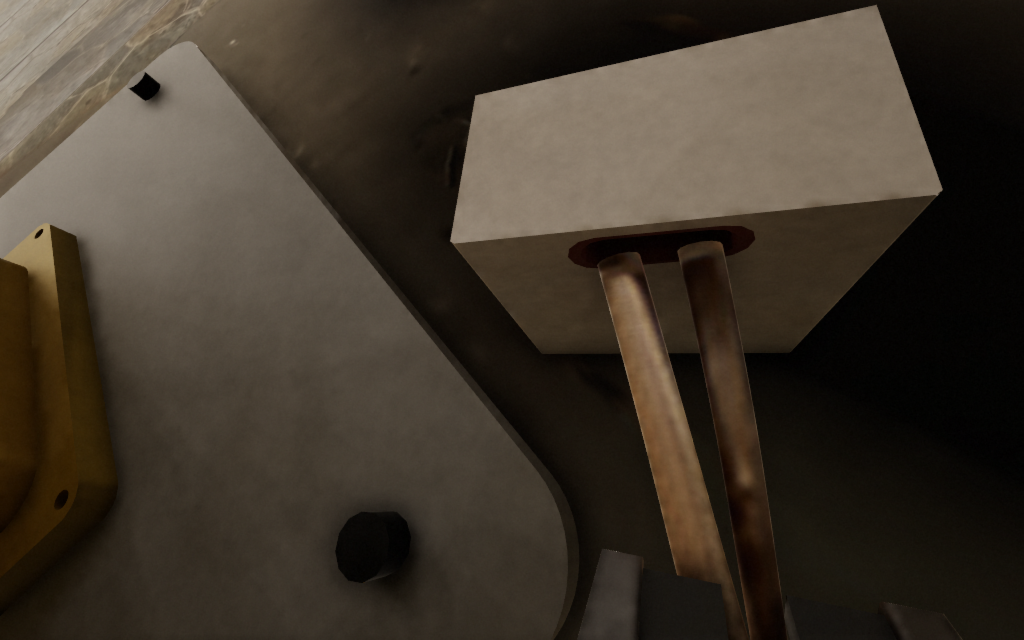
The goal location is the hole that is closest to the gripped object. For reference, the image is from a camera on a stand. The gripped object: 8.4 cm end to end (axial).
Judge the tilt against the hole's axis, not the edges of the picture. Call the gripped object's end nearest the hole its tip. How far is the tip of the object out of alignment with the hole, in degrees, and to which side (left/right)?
8 degrees, left
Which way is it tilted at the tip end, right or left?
left
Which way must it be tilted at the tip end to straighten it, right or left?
right
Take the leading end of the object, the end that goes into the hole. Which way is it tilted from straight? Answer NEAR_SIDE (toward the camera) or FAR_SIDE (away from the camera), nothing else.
FAR_SIDE
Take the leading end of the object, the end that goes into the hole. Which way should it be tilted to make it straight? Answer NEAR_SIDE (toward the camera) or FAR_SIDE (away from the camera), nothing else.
NEAR_SIDE
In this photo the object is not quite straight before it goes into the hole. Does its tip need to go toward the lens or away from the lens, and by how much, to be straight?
Toward the lens, 6°
